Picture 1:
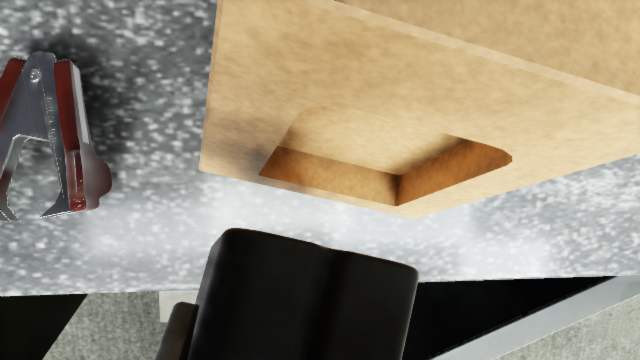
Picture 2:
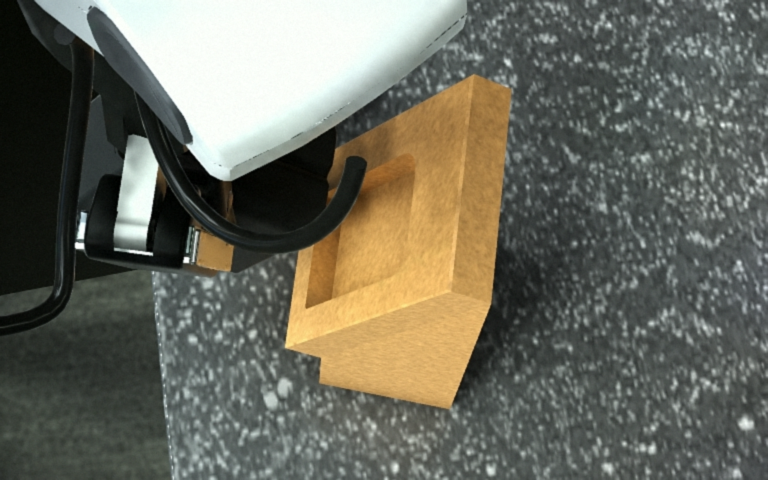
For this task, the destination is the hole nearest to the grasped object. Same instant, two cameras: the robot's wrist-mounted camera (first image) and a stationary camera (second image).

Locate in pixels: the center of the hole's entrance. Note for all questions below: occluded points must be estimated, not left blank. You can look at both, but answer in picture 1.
[365, 167]

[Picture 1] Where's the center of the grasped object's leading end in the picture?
[300, 252]

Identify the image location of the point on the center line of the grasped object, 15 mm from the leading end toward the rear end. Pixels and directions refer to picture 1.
[288, 313]

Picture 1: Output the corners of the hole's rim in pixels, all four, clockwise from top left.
[309, 96], [531, 156], [395, 206], [257, 175]

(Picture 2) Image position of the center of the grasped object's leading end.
[288, 199]

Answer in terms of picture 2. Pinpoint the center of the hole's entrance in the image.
[359, 231]

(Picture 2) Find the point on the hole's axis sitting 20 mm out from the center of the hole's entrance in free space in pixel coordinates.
[308, 214]

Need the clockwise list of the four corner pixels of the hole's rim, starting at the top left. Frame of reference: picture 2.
[320, 195], [418, 146], [403, 272], [304, 309]

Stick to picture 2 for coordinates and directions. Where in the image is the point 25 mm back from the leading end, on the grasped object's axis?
[223, 176]

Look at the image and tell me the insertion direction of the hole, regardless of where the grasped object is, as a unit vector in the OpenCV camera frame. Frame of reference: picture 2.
[0.84, 0.27, 0.47]

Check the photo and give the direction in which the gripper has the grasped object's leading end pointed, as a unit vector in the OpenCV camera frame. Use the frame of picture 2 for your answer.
[0.84, 0.29, 0.45]

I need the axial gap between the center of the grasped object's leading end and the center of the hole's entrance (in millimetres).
21.4

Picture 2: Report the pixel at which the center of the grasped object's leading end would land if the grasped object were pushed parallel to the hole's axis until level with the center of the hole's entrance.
[341, 216]

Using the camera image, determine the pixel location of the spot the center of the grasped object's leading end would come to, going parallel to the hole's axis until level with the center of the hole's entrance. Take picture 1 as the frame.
[315, 171]

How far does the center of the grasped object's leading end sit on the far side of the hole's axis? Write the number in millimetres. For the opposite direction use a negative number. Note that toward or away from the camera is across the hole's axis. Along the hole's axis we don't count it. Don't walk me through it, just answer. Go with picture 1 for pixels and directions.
+11.4

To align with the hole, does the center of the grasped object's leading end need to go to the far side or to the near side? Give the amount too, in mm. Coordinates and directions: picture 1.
11.4 mm to the near side

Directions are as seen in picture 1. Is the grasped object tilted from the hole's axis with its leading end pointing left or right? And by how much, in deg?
1° right
